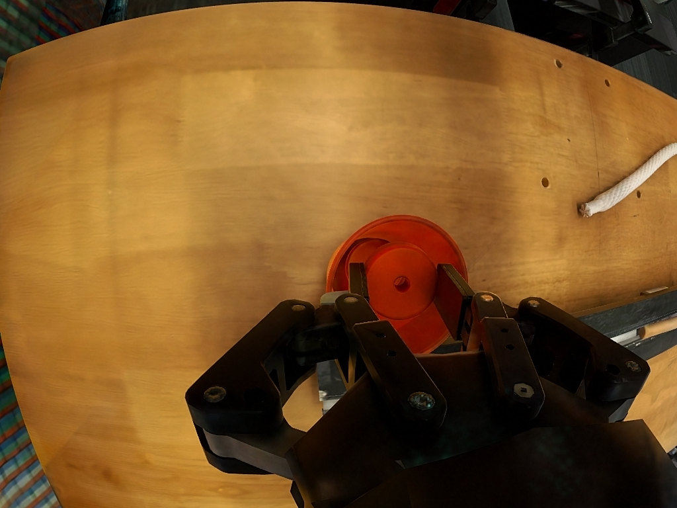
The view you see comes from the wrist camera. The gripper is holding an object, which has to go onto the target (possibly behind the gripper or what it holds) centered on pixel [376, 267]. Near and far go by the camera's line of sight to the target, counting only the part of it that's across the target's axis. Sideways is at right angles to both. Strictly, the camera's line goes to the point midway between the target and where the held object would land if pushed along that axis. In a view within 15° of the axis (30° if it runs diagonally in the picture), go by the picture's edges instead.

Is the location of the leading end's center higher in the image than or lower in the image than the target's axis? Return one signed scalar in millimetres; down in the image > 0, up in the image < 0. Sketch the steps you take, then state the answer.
Leading end at (397, 278), target at (376, 267)
Gap along the axis ≈ 44.2 mm
Pushed straight on, it lands at (377, 268)
Its miss has a component of 0.3 px down in the image
Scale that way ≈ 1.6 px/mm
Offset = 0.3 / 1.6 = 0.2 mm
So: 0.2
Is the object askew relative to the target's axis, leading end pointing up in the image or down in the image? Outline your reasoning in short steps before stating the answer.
Leading end at (397, 278)
10 mm back along its center line: (401, 283)
If it were straight, that would be at (404, 281)
The difference has a component of 3.1 px down in the image
At about 2.11 px/mm, that's 3.1 / 2.11 = 1.5 mm
Its rear end leans asin(1.5 / 10) = 9° that way, so its leading end points up in the image
So: Up
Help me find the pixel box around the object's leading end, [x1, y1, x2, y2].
[360, 241, 433, 313]
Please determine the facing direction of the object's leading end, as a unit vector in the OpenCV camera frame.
[-0.01, -0.18, 0.98]
